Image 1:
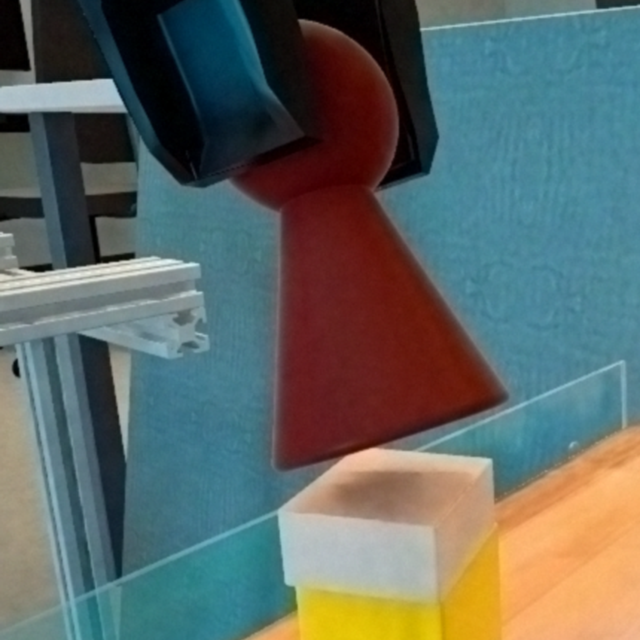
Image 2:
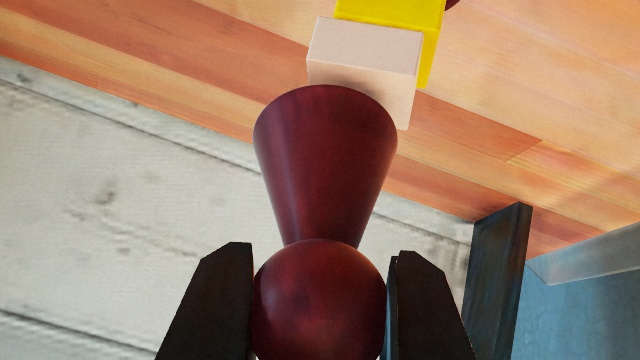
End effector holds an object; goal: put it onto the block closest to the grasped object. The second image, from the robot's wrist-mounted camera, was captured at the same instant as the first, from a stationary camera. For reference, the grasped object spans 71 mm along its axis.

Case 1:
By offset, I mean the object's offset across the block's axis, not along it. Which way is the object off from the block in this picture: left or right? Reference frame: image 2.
left
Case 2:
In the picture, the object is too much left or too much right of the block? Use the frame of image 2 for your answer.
Too much left
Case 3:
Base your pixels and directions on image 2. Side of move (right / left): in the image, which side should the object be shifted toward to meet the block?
Right
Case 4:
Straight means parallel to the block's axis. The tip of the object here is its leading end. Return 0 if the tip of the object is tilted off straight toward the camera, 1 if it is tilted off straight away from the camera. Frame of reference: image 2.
1
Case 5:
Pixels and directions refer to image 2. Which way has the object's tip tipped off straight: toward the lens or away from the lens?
Away from the lens, by 21°.
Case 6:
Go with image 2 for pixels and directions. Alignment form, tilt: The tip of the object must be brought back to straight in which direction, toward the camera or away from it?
The tip must be brought back 21° toward the camera.
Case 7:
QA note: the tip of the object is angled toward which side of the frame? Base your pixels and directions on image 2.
Left
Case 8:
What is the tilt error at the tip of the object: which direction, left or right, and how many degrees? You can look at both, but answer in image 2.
Left, 9°
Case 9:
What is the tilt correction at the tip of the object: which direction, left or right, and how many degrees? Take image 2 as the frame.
Right, 9°
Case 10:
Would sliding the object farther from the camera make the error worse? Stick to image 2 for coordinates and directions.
Yes
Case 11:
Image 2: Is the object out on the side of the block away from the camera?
Yes
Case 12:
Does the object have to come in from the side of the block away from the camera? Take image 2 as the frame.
Yes
